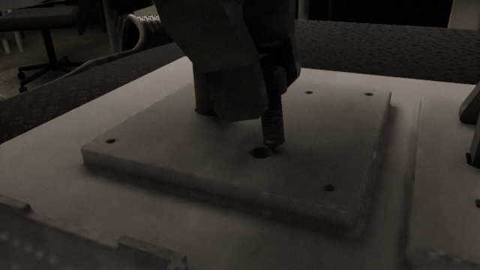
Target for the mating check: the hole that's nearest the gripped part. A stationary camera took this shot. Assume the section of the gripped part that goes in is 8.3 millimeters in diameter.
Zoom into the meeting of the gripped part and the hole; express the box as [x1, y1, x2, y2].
[220, 90, 320, 190]
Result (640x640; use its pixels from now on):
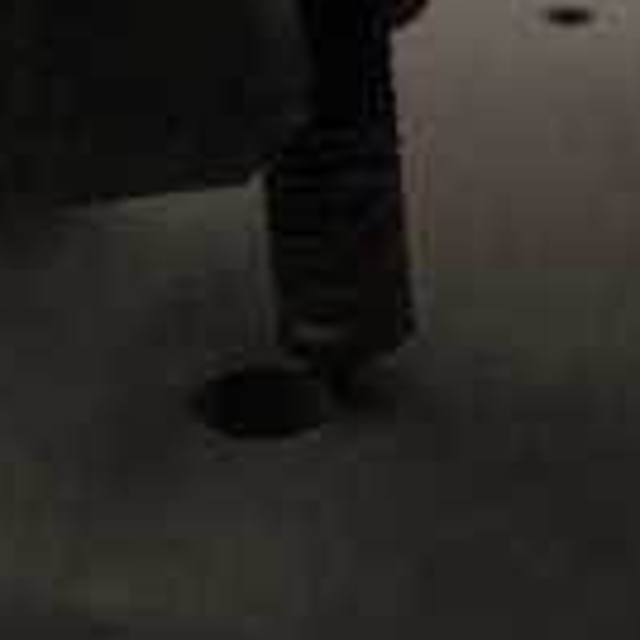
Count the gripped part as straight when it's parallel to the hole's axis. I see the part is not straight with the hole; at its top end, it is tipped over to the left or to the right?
It is tipped to the left.
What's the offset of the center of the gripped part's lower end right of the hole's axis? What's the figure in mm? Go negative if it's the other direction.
+5.0
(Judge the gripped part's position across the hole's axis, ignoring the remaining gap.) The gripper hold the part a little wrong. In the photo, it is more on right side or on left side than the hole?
Right side
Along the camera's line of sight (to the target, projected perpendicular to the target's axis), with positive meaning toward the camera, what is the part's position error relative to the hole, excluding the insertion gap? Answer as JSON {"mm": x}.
{"mm": -2.8}
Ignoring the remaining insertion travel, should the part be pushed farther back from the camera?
No.
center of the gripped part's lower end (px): (347, 335)
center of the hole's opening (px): (262, 401)
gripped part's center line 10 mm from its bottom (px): (331, 180)
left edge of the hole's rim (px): (191, 401)
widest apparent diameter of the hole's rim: 140 px
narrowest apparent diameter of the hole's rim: 69 px
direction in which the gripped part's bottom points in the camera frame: [0.12, 0.90, 0.41]
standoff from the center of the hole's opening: 3.0 mm
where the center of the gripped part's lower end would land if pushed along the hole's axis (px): (346, 379)
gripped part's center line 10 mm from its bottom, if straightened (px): (349, 182)
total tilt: 6 degrees
